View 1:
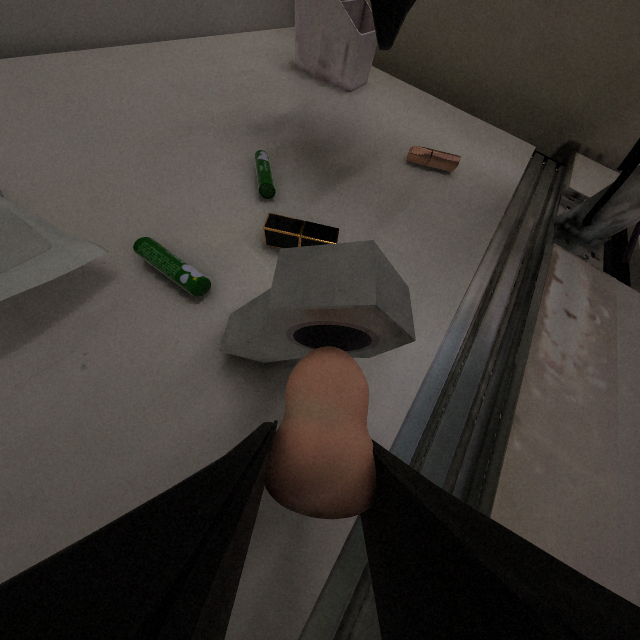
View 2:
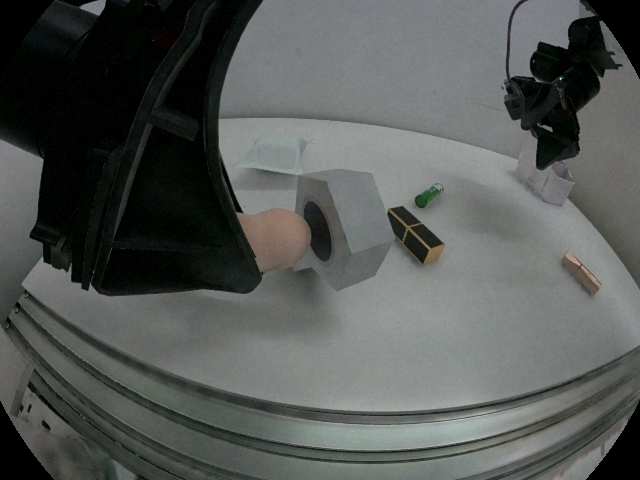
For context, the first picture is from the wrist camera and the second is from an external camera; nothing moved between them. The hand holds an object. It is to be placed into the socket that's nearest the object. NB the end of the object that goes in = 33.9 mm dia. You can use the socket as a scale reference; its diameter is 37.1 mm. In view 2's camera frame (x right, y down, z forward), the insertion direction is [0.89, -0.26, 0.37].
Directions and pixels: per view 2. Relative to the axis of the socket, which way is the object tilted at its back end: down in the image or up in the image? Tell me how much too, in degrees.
up, 1°

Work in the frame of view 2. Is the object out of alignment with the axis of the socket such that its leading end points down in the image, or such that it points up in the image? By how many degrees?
down, 1°

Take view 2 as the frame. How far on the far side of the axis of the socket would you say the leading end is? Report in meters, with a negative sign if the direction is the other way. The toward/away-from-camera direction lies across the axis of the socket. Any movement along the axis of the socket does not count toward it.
-0.0006
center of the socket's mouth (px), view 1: (331, 340)
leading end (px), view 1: (330, 346)
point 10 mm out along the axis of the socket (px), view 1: (330, 361)
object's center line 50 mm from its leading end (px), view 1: (320, 483)
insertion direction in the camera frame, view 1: [0.08, -0.90, 0.42]
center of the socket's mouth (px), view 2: (316, 231)
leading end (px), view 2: (309, 230)
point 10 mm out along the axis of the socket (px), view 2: (300, 236)
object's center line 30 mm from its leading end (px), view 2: (260, 243)
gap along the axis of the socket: 0.0038 m
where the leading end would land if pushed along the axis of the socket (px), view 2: (315, 228)
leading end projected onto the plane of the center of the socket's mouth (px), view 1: (330, 339)
